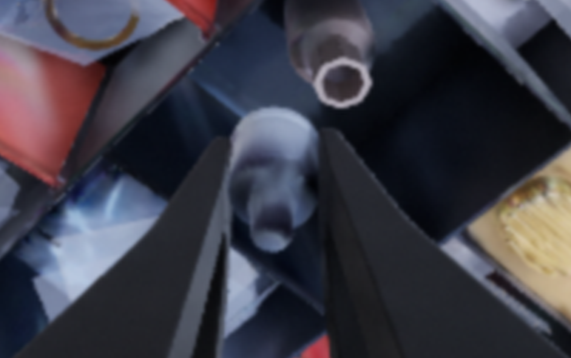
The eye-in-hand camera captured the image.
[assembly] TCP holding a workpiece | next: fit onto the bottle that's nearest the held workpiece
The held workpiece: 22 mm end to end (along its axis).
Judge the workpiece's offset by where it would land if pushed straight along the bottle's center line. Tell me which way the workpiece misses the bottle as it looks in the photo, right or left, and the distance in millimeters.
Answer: Left, 15.1 millimeters
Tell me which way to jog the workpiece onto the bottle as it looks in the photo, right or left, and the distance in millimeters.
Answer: Right, 15.1 millimeters
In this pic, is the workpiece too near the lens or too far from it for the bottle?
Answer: Too near
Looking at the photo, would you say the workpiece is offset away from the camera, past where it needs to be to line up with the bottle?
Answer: No
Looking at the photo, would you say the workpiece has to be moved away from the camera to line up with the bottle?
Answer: Yes
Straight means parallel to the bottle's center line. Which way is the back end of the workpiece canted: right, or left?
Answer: It's canted left.
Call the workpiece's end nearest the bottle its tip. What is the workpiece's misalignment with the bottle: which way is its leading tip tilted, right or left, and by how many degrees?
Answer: Right, 3 degrees
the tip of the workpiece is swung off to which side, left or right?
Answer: right
